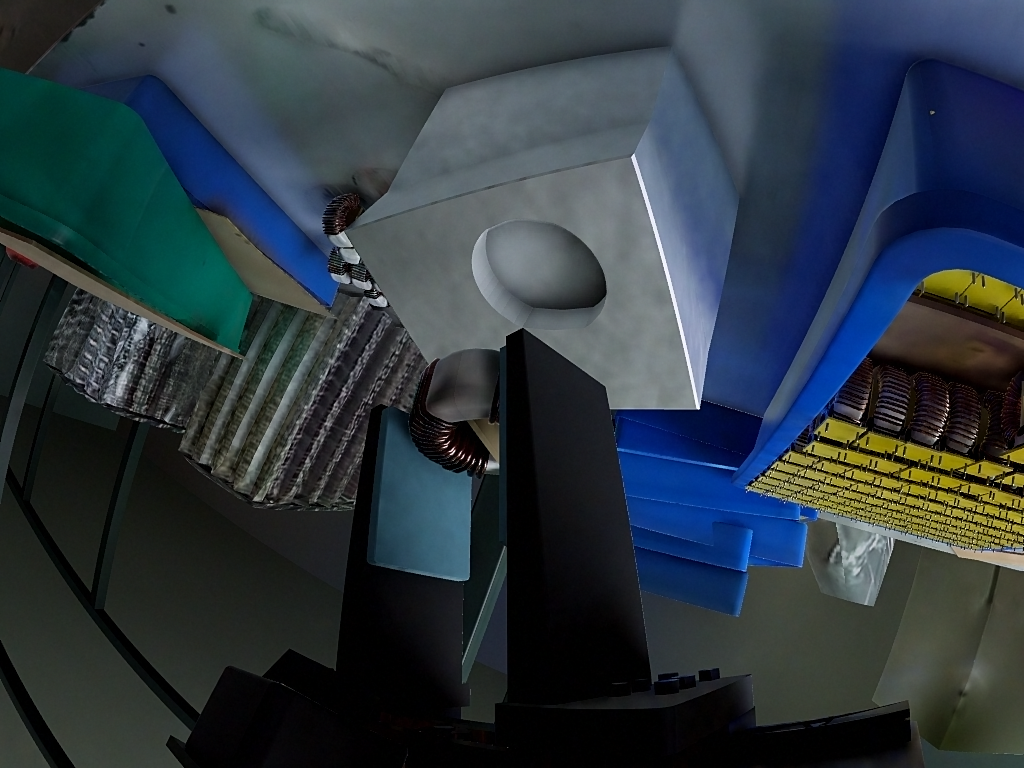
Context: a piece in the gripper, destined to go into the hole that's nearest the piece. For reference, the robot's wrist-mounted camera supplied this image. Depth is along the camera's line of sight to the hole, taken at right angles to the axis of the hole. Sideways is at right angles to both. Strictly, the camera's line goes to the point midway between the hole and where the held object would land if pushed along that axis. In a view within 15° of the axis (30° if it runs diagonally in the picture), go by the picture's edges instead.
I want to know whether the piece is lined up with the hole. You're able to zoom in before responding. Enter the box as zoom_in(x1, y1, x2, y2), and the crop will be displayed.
zoom_in(310, 100, 720, 510)
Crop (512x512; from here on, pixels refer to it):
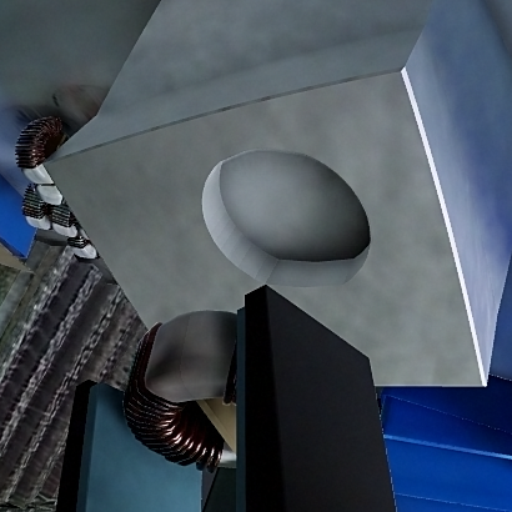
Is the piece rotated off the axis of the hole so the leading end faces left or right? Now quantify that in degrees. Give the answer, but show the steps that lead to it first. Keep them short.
Leading end at (230, 361)
10 mm back along its center line: (224, 403)
If it were straight, that would be at (209, 399)
The difference has a component of 14.5 px right
At about 5.35 px/mm, that's 14.5 / 5.35 = 2.7 mm
Its tail end leans asin(2.7 / 10) = 16° that way, so its leading end points left
Answer: 16° left
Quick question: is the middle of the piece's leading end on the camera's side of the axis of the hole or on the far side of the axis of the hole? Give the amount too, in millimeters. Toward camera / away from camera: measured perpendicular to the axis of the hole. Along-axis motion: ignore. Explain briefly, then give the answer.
Leading end at (230, 361), hole at (283, 225)
Gap along the axis ≈ 38.8 mm
Pushed straight in, it lands at (293, 243)
Its miss has a component of 10.8 px away from the camera
Scale that way ≈ 3.17 px/mm
Offset = 10.8 / 3.17 = 3.4 mm
Answer: 3.4 mm to the far side
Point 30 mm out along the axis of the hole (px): (234, 310)
